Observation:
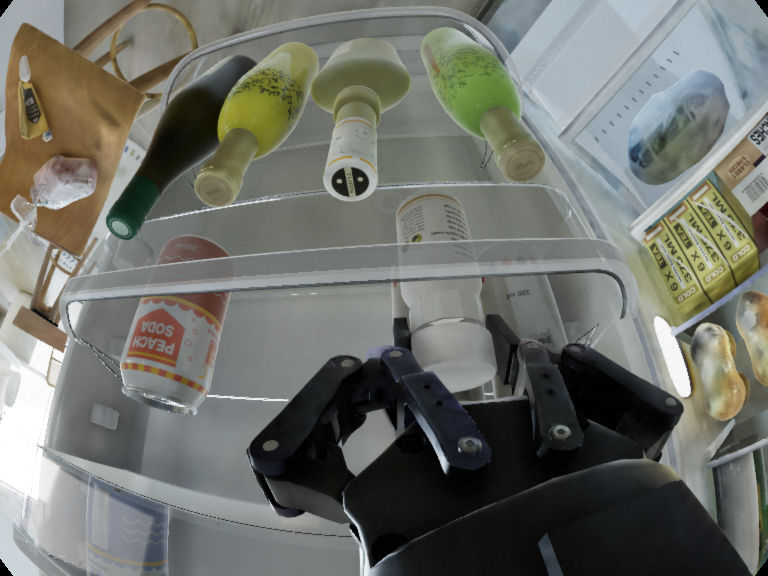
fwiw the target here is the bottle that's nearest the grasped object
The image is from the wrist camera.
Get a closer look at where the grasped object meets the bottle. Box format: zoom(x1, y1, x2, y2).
zoom(340, 270, 490, 420)
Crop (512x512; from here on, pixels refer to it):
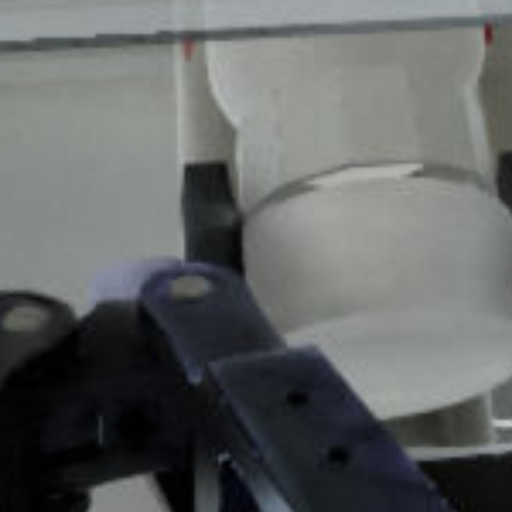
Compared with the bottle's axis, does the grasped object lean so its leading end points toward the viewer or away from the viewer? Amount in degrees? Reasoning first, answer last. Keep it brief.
Leading end at (371, 254)
10 mm back along its center line: (378, 315)
If it were straight, that would be at (378, 318)
The difference has a component of 1.8 px toward the viewer
At about 2.29 px/mm, that's 1.8 / 2.29 = 0.8 mm
Its rear end leans asin(0.8 / 10) = 5° that way, so its leading end points away from the viewer
Final answer: Away, 5°
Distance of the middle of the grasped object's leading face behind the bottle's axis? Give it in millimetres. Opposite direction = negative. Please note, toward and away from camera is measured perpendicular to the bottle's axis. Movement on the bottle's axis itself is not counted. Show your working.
Leading end at (371, 254), bottle at (370, 223)
Gap along the axis ≈ 3.4 mm
Pushed straight on, it lands at (368, 234)
Its miss has a component of 10.8 px away from the viewer
Scale that way ≈ 2.74 px/mm
Offset = 10.8 / 2.74 = 3.9 mm
Final answer: 3.9
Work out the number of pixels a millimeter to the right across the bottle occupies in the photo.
6.8
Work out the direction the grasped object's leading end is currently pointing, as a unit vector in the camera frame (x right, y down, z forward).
[-0.01, -0.79, 0.62]
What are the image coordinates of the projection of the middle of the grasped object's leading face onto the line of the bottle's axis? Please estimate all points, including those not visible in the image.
(372, 244)
